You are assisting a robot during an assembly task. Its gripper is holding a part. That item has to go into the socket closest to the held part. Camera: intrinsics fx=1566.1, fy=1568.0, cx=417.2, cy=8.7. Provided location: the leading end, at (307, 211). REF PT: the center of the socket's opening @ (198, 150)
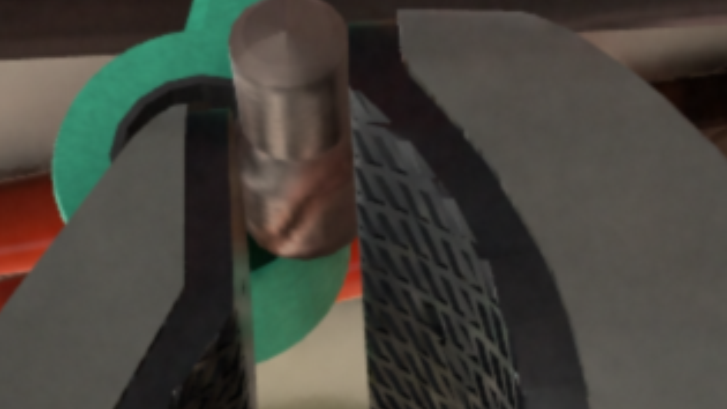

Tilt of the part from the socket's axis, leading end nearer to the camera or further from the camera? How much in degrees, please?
6 degrees nearer
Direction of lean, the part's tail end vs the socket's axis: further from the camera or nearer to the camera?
further
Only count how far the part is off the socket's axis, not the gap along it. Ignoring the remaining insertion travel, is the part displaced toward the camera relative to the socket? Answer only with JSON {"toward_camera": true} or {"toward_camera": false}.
{"toward_camera": true}
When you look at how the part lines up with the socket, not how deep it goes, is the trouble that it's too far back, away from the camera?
No
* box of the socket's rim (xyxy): [119, 83, 277, 221]
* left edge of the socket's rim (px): (120, 164)
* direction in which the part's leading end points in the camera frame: [0.00, 0.63, 0.78]
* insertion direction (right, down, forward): [-0.01, 0.55, 0.84]
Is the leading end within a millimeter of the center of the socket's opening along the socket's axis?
yes
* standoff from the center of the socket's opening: 0.8 mm
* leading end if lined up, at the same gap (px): (197, 144)
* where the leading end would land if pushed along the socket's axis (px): (307, 216)
